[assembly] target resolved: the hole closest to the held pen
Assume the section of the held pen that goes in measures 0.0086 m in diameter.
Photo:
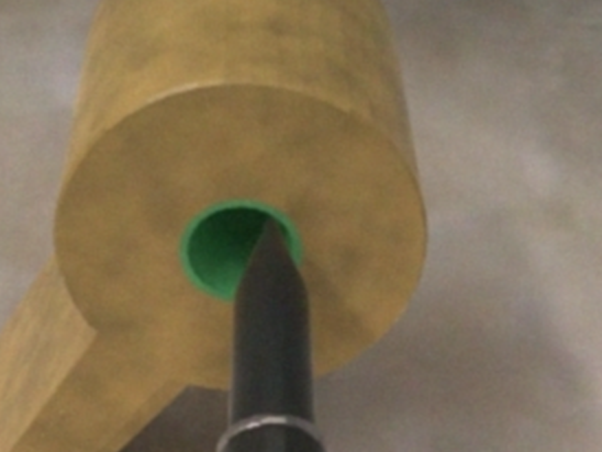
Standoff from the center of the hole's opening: 2.8 mm
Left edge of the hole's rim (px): (186, 253)

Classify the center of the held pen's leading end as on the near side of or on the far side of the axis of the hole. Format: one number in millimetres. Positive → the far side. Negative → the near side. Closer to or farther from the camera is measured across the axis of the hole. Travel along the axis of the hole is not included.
-6.9

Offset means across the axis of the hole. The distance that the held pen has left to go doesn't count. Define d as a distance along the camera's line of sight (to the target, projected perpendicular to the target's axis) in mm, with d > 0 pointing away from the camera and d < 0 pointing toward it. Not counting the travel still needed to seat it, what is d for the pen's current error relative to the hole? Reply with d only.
-6.9
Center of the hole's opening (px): (240, 252)
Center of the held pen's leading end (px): (270, 217)
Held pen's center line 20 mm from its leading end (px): (271, 323)
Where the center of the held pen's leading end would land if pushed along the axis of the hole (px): (270, 204)
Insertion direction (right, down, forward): [-0.01, -0.71, 0.70]
